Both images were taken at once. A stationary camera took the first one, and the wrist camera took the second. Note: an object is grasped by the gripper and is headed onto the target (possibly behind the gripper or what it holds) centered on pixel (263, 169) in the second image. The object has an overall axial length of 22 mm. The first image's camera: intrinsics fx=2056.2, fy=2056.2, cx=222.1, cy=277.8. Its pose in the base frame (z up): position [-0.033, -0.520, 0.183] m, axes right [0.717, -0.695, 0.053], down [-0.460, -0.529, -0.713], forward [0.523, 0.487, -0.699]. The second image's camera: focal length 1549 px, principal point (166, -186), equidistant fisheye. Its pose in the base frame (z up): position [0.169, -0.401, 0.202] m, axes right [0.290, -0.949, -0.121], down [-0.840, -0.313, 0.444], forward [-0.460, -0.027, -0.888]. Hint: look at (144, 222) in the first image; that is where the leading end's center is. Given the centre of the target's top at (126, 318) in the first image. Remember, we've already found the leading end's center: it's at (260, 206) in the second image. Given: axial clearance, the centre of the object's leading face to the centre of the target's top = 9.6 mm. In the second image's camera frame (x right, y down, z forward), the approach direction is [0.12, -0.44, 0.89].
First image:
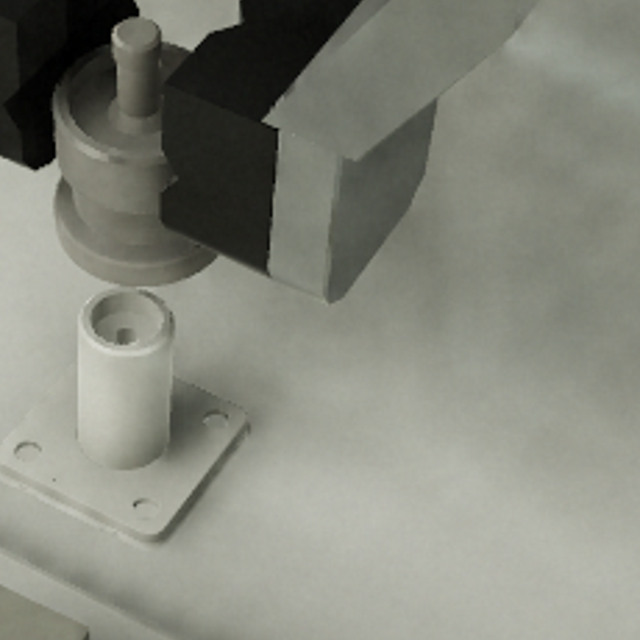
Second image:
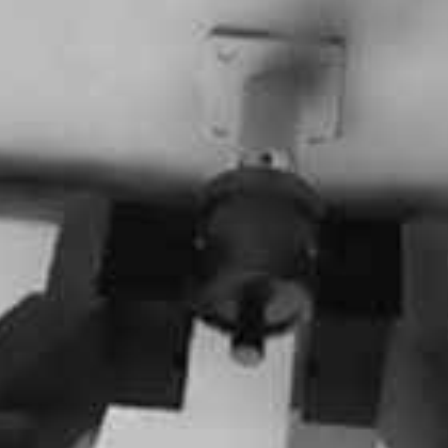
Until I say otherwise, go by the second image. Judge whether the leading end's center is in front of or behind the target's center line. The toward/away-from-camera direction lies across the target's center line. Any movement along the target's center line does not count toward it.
In front
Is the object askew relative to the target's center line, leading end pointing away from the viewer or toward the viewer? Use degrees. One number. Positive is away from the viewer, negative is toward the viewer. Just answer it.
-7
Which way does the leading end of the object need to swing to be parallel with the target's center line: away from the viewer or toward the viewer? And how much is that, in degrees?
Away, 7 degrees
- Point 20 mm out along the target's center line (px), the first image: (131, 141)
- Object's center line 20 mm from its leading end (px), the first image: (137, 50)
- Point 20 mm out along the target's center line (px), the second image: (251, 282)
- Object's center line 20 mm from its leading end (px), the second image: (247, 344)
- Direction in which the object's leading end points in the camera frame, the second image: [0.11, -0.55, 0.83]
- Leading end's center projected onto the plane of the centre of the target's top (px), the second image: (265, 154)
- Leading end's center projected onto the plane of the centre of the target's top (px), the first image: (141, 303)
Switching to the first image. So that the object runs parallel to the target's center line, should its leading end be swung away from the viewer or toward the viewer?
Toward
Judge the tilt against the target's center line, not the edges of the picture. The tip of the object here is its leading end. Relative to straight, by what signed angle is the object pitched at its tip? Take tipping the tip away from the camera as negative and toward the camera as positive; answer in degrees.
-7°
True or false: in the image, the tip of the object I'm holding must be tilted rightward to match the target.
False
